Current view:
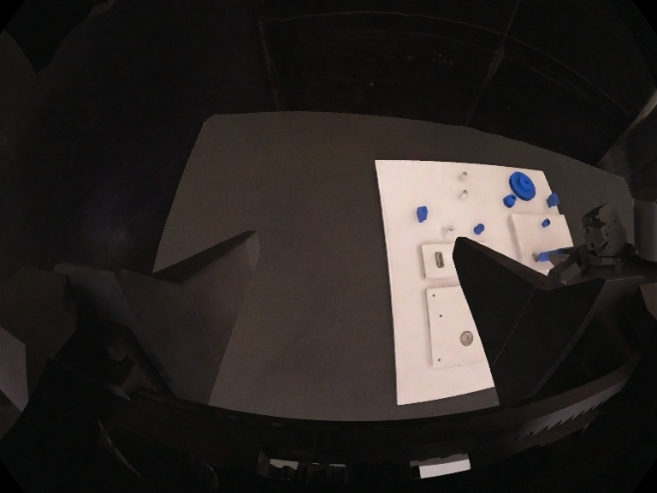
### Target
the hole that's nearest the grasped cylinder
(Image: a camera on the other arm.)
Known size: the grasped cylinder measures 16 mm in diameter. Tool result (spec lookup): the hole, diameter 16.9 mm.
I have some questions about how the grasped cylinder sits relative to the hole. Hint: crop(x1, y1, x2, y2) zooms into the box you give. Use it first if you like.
crop(490, 190, 590, 290)
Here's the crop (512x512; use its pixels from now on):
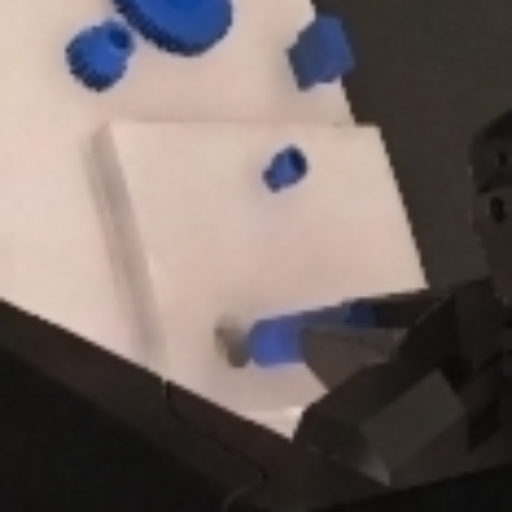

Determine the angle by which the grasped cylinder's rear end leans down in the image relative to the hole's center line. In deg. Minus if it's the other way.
12

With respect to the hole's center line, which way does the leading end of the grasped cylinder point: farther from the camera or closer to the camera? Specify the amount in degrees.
Unclear from this view: somewhere between 5° closer and 27° farther. I'd look again from closer, or from another side.
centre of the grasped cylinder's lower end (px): (263, 343)
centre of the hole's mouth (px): (233, 342)
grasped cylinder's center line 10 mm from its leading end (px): (282, 340)
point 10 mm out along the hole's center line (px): (251, 332)
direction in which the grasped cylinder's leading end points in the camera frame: [0.05, 0.13, 0.99]
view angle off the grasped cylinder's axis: 43°
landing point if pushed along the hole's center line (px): (242, 355)
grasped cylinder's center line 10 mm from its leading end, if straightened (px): (282, 333)
